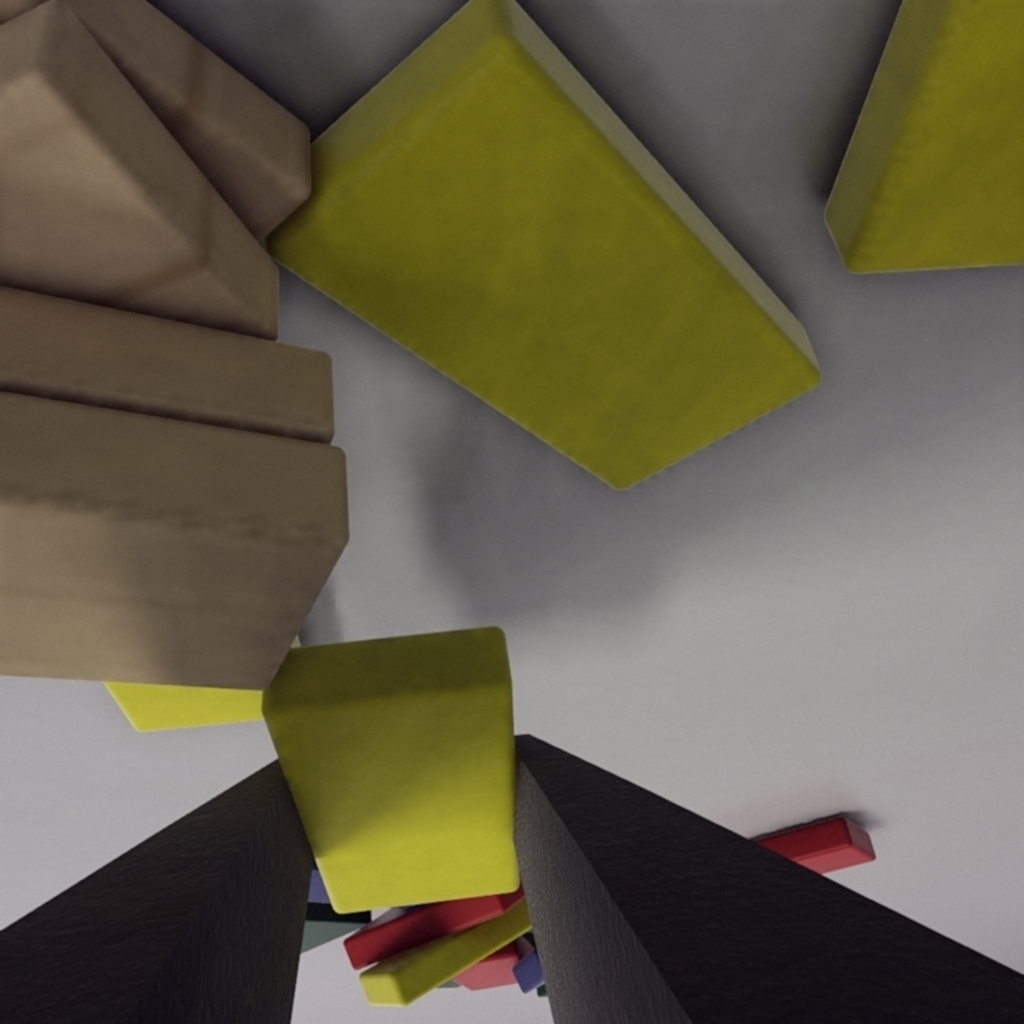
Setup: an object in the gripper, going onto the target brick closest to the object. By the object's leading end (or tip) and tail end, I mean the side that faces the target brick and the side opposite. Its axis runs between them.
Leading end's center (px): [407, 755]
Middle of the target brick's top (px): [182, 652]
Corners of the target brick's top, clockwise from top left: [10, 559], [260, 543], [304, 718], [125, 734]
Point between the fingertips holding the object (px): [410, 783]
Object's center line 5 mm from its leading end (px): [409, 799]
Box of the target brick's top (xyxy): [10, 543, 304, 734]
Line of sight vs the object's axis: 59 degrees
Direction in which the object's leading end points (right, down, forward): [-0.12, -0.72, 0.69]
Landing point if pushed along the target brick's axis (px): [398, 637]
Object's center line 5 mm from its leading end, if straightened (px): [410, 803]
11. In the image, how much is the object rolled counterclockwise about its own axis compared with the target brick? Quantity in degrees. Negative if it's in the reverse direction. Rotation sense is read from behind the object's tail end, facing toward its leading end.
4
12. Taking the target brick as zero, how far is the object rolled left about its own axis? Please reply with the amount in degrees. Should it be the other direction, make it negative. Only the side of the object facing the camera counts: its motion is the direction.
4
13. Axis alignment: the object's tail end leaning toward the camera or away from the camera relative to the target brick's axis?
Toward
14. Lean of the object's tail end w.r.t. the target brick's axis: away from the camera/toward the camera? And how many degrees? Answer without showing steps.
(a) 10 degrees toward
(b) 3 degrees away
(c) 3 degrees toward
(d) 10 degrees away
a
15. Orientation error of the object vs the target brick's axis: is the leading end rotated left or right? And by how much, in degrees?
2 degrees right
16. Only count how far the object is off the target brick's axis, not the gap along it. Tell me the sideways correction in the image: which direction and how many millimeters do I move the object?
Left, 23.1 mm
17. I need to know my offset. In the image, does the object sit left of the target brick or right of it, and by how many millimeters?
Right of it, 23.1 mm
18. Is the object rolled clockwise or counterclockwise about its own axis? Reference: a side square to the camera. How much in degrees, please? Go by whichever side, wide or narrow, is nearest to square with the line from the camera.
4 degrees counterclockwise
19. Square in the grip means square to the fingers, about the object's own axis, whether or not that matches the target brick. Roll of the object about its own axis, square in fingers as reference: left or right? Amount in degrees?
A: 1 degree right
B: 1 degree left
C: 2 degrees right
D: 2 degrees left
D
